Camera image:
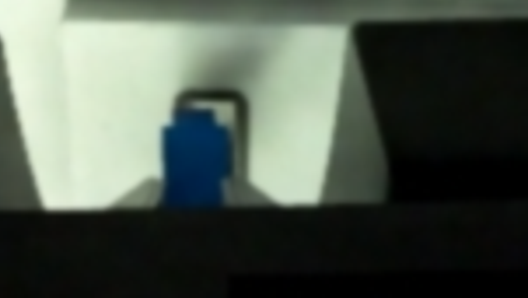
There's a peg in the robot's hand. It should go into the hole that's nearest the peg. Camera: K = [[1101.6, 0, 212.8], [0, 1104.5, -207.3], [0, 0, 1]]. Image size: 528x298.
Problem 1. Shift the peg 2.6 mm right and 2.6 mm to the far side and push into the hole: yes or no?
No. Swing the peg's rear end 3° left and 14° to the far side, pivoting on its leading end. Then make that move, and slide it straight in.
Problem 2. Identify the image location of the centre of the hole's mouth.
(211, 152)
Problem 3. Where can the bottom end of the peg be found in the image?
(194, 163)
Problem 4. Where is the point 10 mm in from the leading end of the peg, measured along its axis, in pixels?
(195, 194)
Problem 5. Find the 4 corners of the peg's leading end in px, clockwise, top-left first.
(172, 108), (214, 107), (215, 218), (173, 219)
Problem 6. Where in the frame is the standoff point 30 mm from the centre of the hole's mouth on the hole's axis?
(201, 292)
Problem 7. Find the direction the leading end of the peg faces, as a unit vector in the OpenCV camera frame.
[-0.03, -0.12, 0.99]
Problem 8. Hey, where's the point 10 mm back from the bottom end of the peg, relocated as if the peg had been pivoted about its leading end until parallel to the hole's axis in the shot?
(190, 207)
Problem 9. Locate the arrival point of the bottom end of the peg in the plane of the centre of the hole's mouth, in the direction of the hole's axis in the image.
(196, 137)
